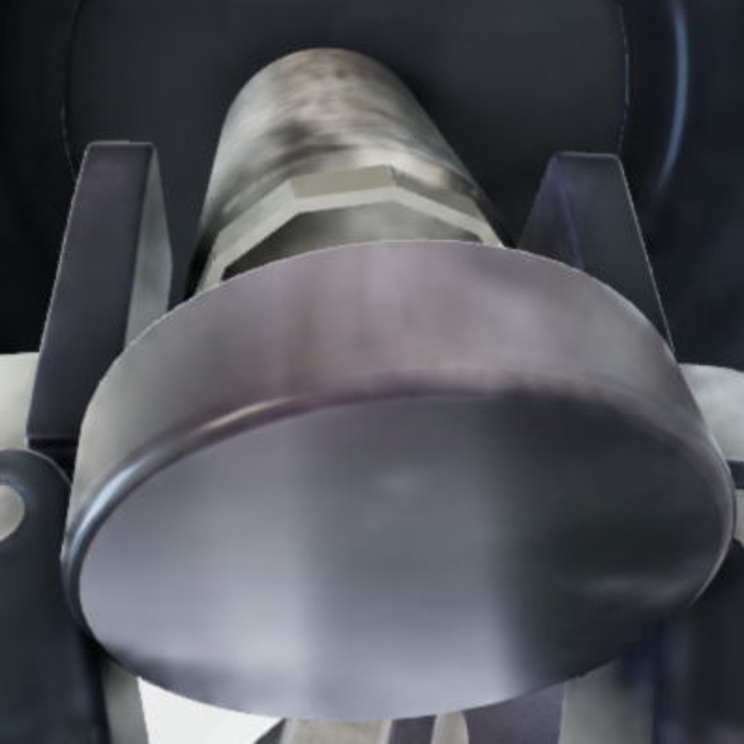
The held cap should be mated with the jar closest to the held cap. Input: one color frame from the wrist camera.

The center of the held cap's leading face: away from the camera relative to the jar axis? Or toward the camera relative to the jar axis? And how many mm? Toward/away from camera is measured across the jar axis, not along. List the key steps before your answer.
Leading end at (379, 468), jar at (363, 361)
Gap along the axis ≈ 27.2 mm
Pushed straight on, it lands at (352, 316)
Its miss has a component of 46.9 px toward the camera
Scale that way ≈ 8.38 px/mm
Offset = 46.9 / 8.38 = 5.6 mm
Answer: toward, 5.6 mm

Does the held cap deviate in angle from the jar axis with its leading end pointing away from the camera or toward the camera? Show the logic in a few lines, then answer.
If it were straight, the held cap would be seen about 36° from end-on
It's seen about 54° from end-on
Its rear end leans 54 - 36 = 18° away from the camera, so its leading end points toward the camera
Answer: toward

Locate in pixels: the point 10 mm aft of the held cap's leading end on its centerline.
(396, 587)

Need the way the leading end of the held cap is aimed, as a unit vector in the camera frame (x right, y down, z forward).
[-0.06, -0.73, 0.68]

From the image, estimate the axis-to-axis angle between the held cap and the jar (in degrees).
18°
